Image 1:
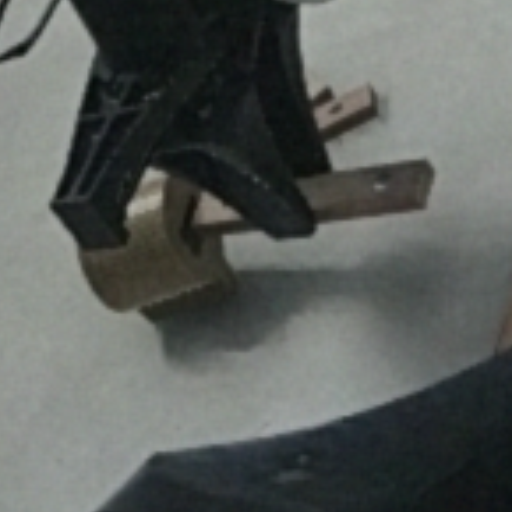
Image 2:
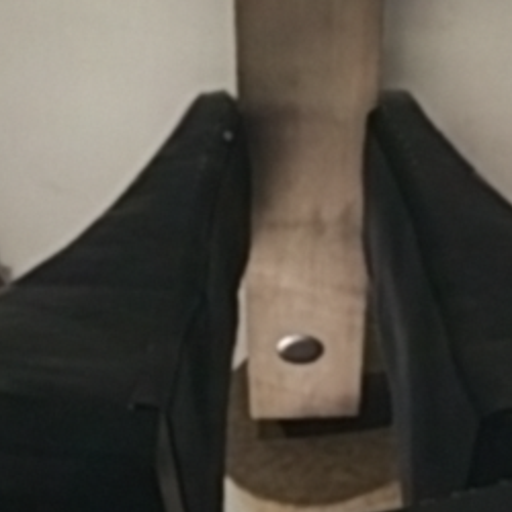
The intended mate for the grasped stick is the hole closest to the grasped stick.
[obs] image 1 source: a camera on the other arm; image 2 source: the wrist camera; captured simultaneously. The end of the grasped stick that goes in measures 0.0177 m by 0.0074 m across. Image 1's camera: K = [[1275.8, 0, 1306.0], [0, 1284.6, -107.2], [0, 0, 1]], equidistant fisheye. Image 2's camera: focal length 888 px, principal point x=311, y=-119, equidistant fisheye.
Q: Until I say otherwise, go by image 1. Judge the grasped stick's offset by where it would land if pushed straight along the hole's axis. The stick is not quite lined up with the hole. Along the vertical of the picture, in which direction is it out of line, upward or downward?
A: Upward
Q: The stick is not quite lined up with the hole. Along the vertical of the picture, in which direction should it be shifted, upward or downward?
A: Downward
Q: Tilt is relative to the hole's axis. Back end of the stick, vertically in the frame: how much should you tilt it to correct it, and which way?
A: 8.3°, up
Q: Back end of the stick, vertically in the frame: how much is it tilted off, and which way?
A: 8.3°, down
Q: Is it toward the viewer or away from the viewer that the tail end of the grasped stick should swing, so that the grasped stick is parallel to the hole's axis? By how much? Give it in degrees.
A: Away, 11.2°
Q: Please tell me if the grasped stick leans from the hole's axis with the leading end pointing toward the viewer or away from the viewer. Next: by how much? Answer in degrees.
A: Away, 11.2°
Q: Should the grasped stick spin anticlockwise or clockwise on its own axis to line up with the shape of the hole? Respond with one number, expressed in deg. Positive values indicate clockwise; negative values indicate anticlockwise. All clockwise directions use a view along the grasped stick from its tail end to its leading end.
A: 4.4
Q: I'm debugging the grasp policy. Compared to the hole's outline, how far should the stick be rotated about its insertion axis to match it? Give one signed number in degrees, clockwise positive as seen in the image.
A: 4.4°
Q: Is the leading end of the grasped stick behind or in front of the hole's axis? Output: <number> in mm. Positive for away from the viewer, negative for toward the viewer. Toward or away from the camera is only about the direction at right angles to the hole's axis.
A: 1
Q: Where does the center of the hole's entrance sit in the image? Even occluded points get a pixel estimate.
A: x=194, y=226
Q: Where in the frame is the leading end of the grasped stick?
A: x=201, y=213
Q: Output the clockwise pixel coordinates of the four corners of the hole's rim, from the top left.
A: x=191, y=193, x=208, y=218, x=197, y=260, x=179, y=234
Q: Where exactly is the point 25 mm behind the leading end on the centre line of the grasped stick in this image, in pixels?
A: x=248, y=207
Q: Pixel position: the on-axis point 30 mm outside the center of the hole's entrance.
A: x=253, y=204
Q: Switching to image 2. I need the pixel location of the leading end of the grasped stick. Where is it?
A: x=304, y=402
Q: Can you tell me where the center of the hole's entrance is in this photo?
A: x=324, y=406
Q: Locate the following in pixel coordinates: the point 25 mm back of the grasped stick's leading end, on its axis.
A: x=304, y=302
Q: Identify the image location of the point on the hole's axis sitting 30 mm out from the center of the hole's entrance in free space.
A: x=280, y=293
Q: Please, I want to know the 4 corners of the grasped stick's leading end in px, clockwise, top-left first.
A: x=251, y=386, x=355, y=384, x=358, y=417, x=251, y=419
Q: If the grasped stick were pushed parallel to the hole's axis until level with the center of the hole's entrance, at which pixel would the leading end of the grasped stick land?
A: x=311, y=418
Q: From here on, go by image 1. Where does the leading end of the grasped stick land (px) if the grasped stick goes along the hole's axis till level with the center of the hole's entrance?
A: x=192, y=217
